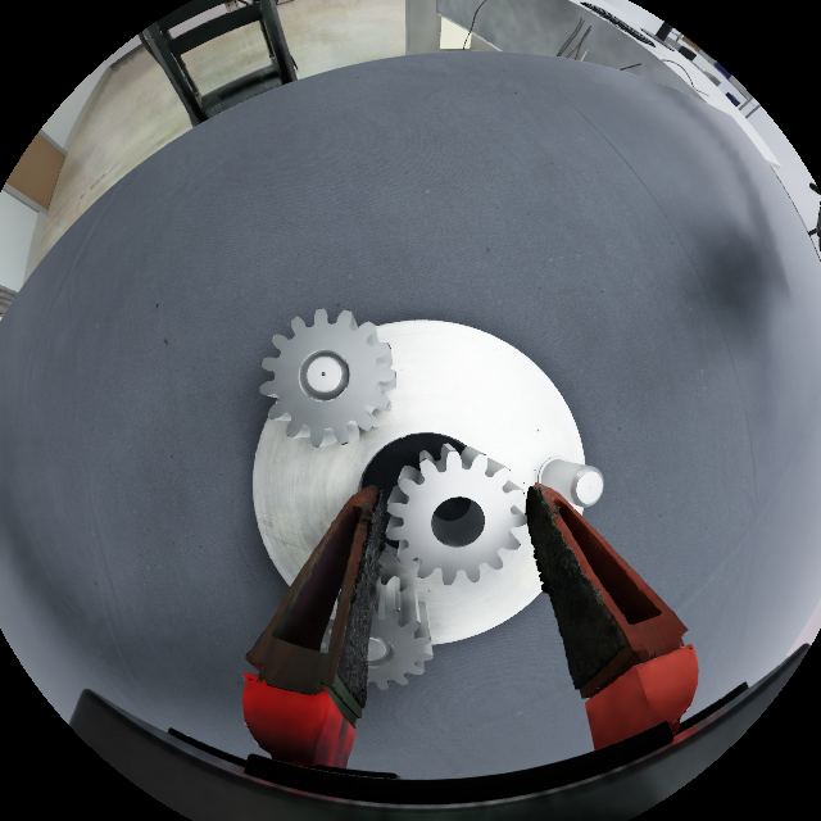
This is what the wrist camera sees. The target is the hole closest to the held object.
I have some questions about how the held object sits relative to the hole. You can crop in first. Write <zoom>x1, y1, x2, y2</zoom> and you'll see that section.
<zoom>270, 330, 570, 630</zoom>
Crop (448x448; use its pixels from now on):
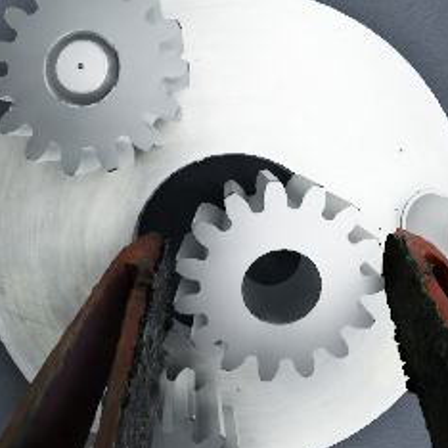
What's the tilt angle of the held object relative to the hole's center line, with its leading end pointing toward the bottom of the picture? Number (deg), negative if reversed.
-1
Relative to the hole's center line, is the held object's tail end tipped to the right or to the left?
Left
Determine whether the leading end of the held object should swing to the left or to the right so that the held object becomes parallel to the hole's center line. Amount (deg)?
Left, 4°
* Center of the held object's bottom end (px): (270, 256)
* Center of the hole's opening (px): (233, 255)
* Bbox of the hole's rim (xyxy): [133, 155, 331, 345]
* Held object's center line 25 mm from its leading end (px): (281, 287)
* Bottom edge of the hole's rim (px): (232, 346)
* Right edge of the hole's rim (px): (331, 251)
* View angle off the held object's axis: 15°
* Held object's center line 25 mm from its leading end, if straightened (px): (290, 285)
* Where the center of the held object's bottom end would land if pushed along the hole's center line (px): (267, 252)
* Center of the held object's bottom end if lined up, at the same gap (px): (235, 259)
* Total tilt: 4°
